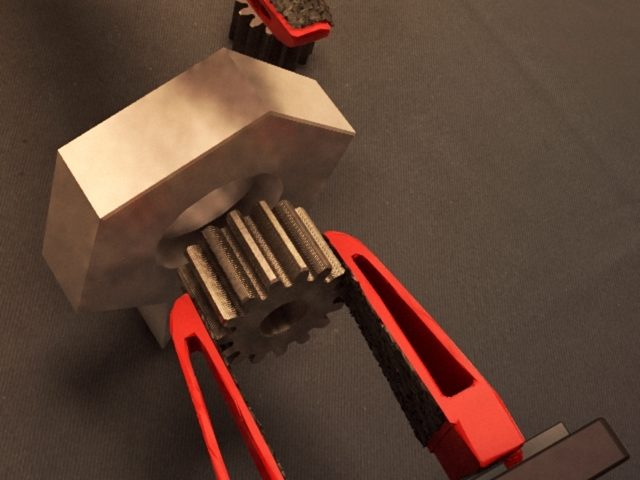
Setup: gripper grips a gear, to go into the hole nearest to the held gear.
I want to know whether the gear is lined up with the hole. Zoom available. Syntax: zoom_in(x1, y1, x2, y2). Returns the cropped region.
zoom_in(70, 130, 320, 380)
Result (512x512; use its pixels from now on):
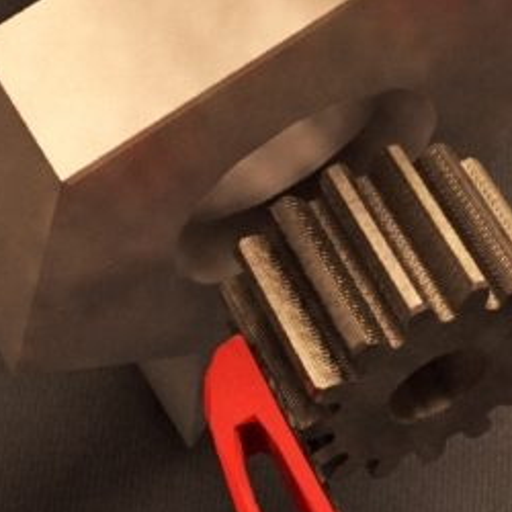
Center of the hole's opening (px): (308, 189)
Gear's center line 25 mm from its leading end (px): (438, 383)
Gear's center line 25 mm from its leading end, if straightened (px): (454, 390)

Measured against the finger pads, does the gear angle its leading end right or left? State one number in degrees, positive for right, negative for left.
-1

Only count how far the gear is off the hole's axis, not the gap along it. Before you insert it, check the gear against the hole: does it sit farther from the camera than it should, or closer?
Closer

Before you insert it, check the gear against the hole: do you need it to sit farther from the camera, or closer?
Farther

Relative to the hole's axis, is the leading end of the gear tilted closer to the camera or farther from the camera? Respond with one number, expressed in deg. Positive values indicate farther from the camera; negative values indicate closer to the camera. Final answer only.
13

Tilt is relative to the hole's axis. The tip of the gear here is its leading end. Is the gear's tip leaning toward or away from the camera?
It's leaning away from the camera.
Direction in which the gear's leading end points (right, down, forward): [-0.48, -0.72, 0.50]
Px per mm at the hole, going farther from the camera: 2.6

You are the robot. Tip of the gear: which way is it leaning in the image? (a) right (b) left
a

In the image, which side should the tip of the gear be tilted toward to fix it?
Left
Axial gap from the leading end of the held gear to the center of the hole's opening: 13 mm
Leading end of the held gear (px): (357, 247)
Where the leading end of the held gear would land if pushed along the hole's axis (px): (310, 177)
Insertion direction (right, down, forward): [-0.56, -0.78, 0.29]
